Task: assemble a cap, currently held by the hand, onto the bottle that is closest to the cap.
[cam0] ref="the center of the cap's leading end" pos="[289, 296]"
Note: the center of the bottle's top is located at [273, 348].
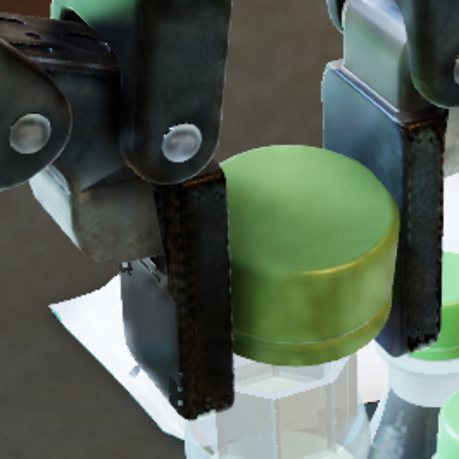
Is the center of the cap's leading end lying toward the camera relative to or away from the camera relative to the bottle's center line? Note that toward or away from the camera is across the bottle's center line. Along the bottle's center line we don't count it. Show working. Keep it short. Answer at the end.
Lower end at [289, 296], bottle at [273, 348]
Gap along the axis ≈ 5.5 mm
Pushed straight on, it lands at [290, 329]
Its miss has a component of 17.6 px away from the camera
Scale that way ≈ 4.37 px/mm
Offset = 17.6 / 4.37 = 4.0 mm
Answer: away
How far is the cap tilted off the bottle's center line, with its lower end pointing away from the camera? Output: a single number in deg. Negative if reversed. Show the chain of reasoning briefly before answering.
Lower end at [289, 296]
10 mm back along its center line: [293, 240]
If it were straight, that would be at [286, 234]
The difference has a component of 5.2 px toward the camera
At about 4.18 px/mm, that's 5.2 / 4.18 = 1.2 mm
Its top leans asin(1.2 / 10) = 7° that way, so its lower end points away from the camera
Answer: +7
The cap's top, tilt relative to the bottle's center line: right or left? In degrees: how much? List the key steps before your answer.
Lower end at [289, 296]
10 mm back along its center line: [293, 240]
If it were straight, that would be at [286, 234]
The difference has a component of 6.3 px right
At about 7.59 px/mm, that's 6.3 / 7.59 = 0.8 mm
Its top leans asin(0.8 / 10) = 5° that way, so its lower end points left
Answer: right, 5°
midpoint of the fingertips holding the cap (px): [282, 351]
